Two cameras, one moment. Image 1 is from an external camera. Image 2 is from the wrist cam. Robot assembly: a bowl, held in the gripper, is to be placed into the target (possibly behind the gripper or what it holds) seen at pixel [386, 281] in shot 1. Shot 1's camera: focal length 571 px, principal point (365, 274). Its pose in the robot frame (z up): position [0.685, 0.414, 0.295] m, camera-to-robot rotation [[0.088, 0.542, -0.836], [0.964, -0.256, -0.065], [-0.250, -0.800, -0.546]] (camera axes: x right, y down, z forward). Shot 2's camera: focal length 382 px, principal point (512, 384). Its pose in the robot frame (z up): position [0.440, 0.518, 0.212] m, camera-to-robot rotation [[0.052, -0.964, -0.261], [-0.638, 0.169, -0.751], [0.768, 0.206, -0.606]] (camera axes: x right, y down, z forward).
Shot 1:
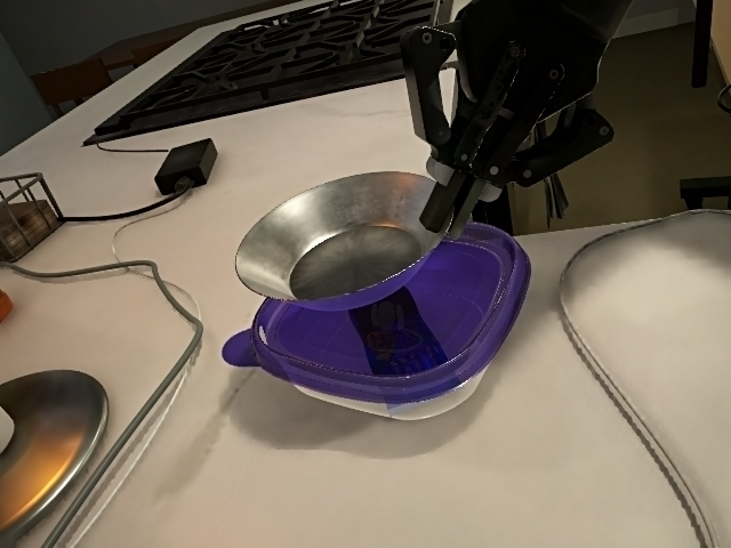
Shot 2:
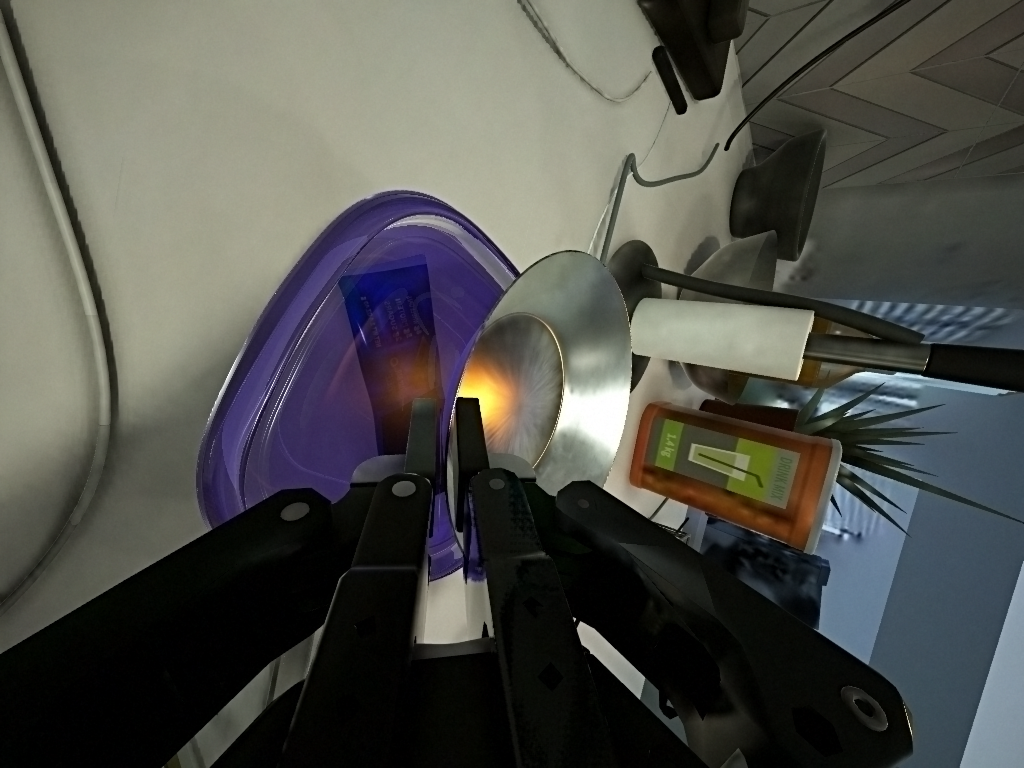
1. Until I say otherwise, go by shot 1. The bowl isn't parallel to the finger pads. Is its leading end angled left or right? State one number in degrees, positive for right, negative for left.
+40
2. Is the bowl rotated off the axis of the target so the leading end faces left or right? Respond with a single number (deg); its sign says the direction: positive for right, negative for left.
+1
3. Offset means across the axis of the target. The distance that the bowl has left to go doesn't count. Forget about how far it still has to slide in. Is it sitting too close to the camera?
Yes
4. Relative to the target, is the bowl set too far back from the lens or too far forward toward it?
Too far forward toward the lens, 7.4 mm.
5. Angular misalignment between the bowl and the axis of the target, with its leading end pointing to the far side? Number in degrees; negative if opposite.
+1
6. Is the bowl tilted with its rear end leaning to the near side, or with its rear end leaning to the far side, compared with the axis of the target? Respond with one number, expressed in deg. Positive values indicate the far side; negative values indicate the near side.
-1
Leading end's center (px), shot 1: (354, 265)
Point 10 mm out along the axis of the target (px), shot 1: (382, 269)
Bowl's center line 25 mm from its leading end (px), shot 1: (343, 232)
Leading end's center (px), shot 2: (513, 404)
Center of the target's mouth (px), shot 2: (453, 416)
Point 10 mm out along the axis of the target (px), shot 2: (468, 422)
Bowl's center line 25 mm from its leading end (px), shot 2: (559, 417)
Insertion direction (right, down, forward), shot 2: [-0.77, -0.21, 0.61]
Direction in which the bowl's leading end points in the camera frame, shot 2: [-0.78, -0.18, 0.60]
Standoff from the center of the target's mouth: 23.9 mm
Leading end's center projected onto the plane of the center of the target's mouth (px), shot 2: (477, 393)
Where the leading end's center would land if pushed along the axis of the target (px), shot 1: (364, 295)
